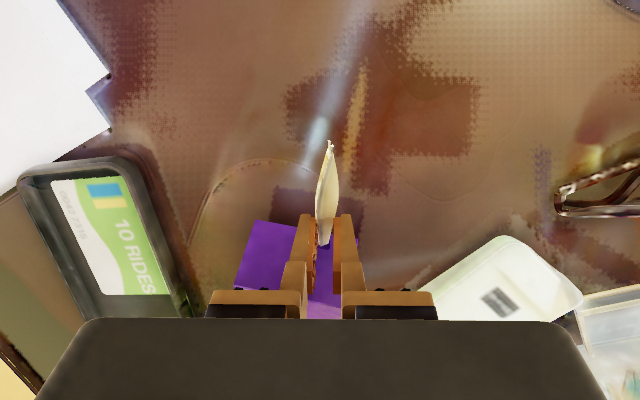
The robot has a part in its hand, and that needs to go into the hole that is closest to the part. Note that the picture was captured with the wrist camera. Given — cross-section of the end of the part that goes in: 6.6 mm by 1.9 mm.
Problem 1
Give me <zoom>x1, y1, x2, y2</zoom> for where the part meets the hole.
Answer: <zoom>290, 200, 390, 300</zoom>
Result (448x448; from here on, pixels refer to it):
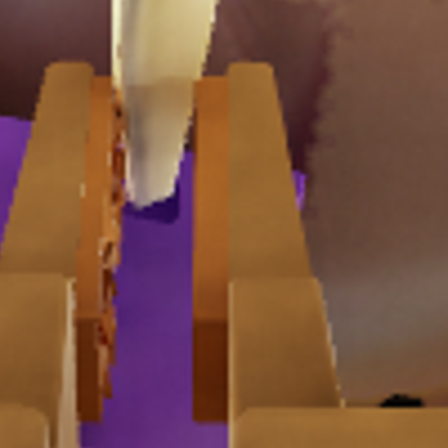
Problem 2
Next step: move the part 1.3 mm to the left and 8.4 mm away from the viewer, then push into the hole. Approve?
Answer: No. Roll the part 37° clockwise, as seen from its rear end. Then make that move, and guide it straight in.
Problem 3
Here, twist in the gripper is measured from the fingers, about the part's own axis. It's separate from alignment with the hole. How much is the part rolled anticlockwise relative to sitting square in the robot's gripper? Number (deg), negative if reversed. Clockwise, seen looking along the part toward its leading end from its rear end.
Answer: 26
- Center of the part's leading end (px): (150, 196)
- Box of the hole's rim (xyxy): [91, 170, 185, 225]
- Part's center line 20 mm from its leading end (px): (158, 91)
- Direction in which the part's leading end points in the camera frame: [-0.03, 0.57, 0.82]
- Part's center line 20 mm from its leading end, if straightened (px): (152, 97)
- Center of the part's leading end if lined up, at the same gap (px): (139, 124)
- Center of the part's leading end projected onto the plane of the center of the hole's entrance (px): (149, 266)
